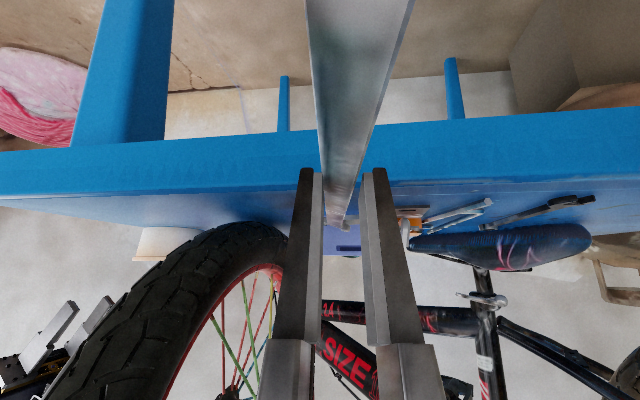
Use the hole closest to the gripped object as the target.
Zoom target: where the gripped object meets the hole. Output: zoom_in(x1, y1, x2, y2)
zoom_in(280, 190, 380, 290)
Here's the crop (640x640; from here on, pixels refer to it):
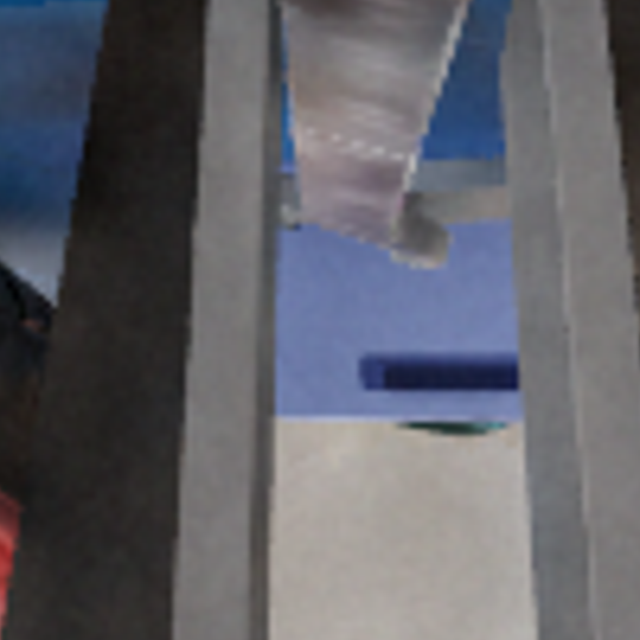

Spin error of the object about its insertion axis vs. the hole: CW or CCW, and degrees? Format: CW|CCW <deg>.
CW 17

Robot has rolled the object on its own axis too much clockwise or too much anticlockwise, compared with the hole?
clockwise

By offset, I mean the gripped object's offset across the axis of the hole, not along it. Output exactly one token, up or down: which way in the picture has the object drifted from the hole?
up

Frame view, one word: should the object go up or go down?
down

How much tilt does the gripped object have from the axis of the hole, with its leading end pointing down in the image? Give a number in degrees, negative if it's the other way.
-1

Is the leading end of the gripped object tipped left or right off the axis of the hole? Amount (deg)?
left, 8 degrees

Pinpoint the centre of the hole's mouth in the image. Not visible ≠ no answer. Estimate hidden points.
[448, 372]

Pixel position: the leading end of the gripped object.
[347, 230]

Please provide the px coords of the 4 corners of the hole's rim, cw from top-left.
[360, 354], [536, 354], [538, 391], [360, 391]

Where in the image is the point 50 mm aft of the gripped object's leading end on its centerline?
[353, 180]

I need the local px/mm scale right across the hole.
6.0

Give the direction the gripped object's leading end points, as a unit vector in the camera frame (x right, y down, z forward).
[0.04, 0.22, 0.98]

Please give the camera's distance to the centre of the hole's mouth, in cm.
26.8 cm

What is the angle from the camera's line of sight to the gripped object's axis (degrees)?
7 degrees

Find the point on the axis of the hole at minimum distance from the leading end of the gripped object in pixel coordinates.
[430, 358]

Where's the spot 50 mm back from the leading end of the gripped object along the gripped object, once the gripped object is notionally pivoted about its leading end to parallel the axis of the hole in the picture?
[295, 172]

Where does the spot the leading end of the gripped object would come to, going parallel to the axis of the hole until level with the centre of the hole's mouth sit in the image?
[378, 265]
